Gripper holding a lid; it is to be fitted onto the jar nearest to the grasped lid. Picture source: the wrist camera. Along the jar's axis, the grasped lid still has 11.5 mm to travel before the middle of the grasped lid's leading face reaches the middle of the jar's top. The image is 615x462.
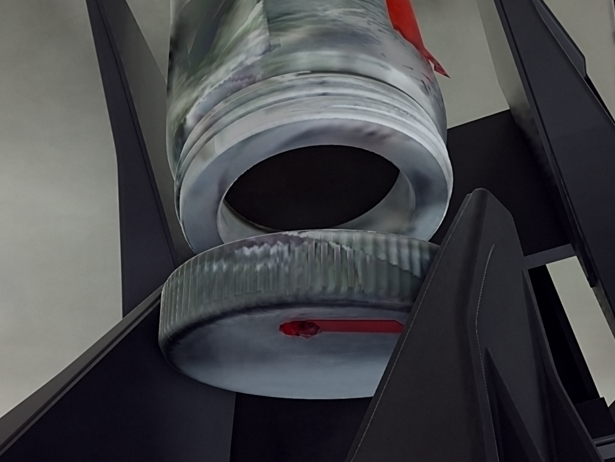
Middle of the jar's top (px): (316,217)
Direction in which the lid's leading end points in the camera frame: [0.00, -0.91, 0.41]
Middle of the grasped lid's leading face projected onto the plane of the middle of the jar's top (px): (316,243)
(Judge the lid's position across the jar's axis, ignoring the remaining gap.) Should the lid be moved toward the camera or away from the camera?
toward the camera
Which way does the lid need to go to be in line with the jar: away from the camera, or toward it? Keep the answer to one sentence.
It needs to go toward the camera.
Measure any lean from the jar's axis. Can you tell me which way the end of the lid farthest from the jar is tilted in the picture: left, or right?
Left
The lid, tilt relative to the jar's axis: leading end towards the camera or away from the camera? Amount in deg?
Towards, 13°
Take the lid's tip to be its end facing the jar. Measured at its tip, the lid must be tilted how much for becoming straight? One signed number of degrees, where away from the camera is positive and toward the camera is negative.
+13°
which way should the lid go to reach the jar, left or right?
right
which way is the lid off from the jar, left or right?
left
